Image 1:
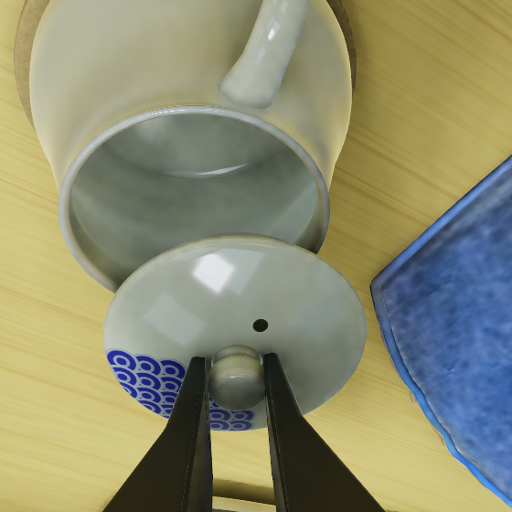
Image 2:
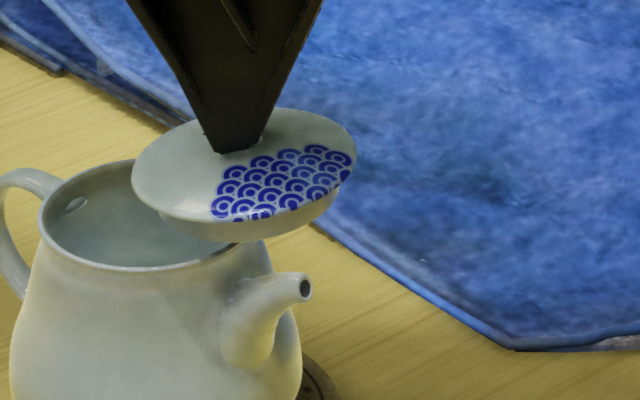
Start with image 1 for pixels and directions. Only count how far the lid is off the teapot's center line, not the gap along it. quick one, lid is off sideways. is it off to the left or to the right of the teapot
to the right

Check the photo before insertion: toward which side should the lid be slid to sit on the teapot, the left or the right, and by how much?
The left, 8.4 mm

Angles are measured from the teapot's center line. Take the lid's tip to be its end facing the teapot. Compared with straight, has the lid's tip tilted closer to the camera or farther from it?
Farther from the camera.

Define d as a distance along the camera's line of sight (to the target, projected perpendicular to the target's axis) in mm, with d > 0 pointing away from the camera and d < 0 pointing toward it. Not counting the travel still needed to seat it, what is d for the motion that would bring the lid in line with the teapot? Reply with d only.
-27.2

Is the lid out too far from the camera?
Yes

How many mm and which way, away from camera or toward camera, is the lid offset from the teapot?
27.2 mm away from the camera.
